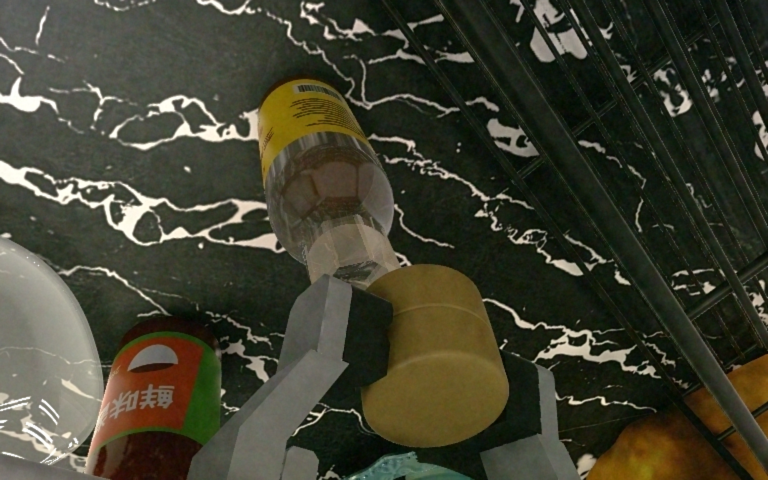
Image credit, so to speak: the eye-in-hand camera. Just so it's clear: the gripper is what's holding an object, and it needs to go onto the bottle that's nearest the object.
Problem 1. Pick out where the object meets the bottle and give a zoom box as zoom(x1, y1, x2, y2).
zoom(230, 110, 550, 430)
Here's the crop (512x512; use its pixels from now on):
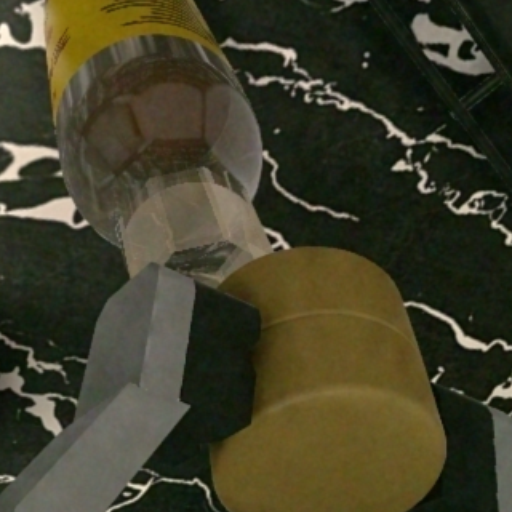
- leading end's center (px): [300, 324]
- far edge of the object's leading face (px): [325, 390]
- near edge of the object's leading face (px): [272, 249]
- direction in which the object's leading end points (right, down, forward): [-0.10, -0.60, 0.79]
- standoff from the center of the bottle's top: 13.7 mm
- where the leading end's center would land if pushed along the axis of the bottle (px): [278, 274]
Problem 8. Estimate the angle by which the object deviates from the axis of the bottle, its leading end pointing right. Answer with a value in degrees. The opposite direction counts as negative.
8
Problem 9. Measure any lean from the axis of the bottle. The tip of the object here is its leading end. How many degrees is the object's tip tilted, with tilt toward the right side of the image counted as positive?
8°
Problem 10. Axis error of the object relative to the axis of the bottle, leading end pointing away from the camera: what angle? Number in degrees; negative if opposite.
-7
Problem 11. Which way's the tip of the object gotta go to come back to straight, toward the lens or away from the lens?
Away
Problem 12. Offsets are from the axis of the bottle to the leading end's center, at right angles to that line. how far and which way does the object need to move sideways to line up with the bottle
11.3 mm left
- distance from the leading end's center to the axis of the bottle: 11.3 mm
